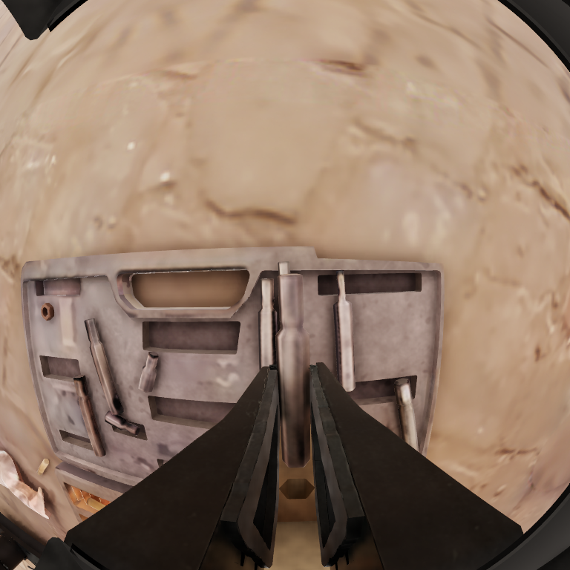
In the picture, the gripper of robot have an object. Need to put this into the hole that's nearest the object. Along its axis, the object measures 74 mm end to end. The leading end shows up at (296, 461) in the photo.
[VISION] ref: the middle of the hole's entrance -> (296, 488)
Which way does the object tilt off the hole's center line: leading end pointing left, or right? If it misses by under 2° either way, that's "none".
none
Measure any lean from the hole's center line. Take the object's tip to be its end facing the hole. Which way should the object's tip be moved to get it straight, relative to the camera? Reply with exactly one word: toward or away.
toward
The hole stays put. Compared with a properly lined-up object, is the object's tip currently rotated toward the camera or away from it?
The tip is rotated 4° away from the camera.
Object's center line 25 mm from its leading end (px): (294, 410)
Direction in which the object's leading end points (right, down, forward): [0.04, 0.99, 0.10]
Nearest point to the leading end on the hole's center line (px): (296, 460)
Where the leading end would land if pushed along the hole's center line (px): (297, 488)
